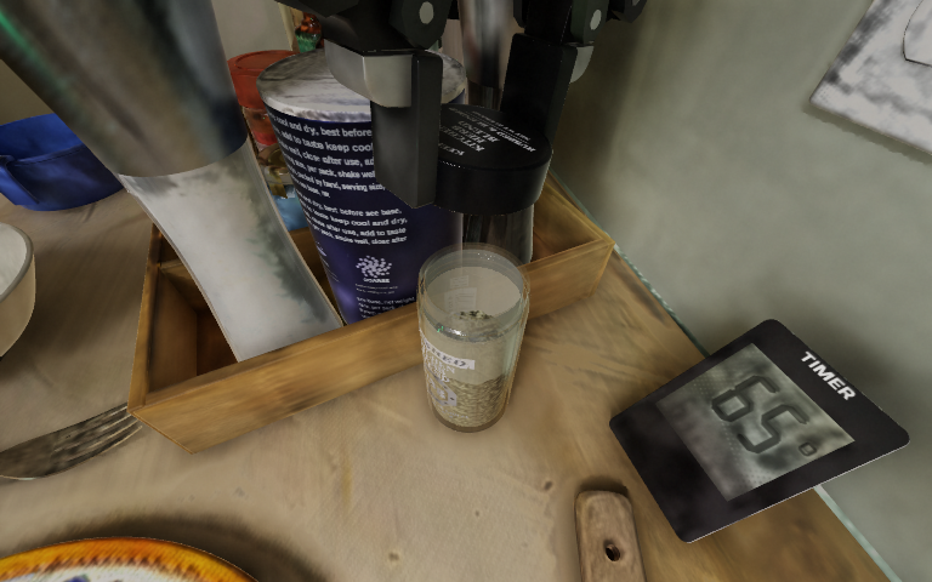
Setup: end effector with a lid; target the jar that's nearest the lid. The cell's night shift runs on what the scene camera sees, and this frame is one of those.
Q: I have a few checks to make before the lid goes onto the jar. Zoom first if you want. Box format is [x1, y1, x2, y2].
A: [280, 60, 630, 410]
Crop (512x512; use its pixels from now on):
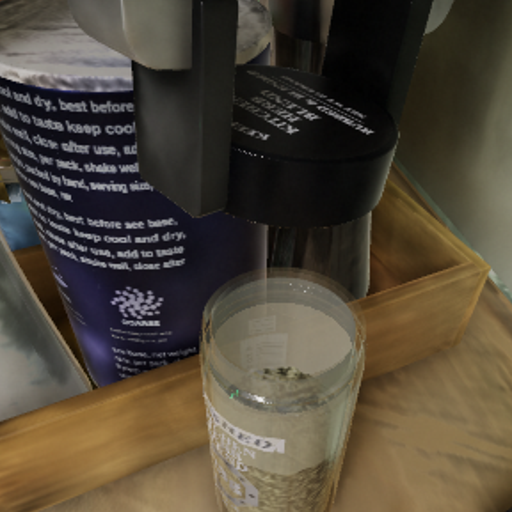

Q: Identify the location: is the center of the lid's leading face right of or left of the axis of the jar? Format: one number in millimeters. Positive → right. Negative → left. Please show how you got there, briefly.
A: Lower end at x=277, y=168, jar at x=284, y=319
Gap along the axis ≈ 38.8 mm
Pushed straight on, it lands at x=273, y=292
Its miss has a component of 11.4 px left
Scale that way ≈ 3.63 px/mm
Offset = 11.4 / 3.63 = 3.1 mm
Answer: -3.1

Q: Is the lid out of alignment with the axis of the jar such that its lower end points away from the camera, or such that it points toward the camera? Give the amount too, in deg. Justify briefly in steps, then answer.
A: Lower end at x=277, y=168
10 mm back along its center line: x=284, y=125
If it were straight, that would be at x=278, y=125
The difference has a component of 1.0 px away from the camera
At about 2.15 px/mm, that's 1.0 / 2.15 = 0.5 mm
Its upper end leans asin(0.5 / 10) = 3° that way, so its lower end points toward the camera
Answer: 3° toward

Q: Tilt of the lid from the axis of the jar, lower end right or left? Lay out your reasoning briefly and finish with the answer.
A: Lower end at x=277, y=168
10 mm back along its center line: x=284, y=125
If it were straight, that would be at x=278, y=125
The difference has a component of 6.1 px right
At about 4.63 px/mm, that's 6.1 / 4.63 = 1.3 mm
Its upper end leans asin(1.3 / 10) = 7° that way, so its lower end points left
Answer: Left

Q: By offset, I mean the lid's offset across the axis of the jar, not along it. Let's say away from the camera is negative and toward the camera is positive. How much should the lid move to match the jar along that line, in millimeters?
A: +10.3 mm

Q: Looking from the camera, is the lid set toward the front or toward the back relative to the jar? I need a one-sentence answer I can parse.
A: It is set toward the back.
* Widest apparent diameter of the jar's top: 164 px
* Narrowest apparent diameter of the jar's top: 116 px
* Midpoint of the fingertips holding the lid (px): x=272, y=173
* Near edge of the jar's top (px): x=282, y=384
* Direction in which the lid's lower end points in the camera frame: [-0.15, 0.70, 0.70]
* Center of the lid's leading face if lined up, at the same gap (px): x=290, y=193
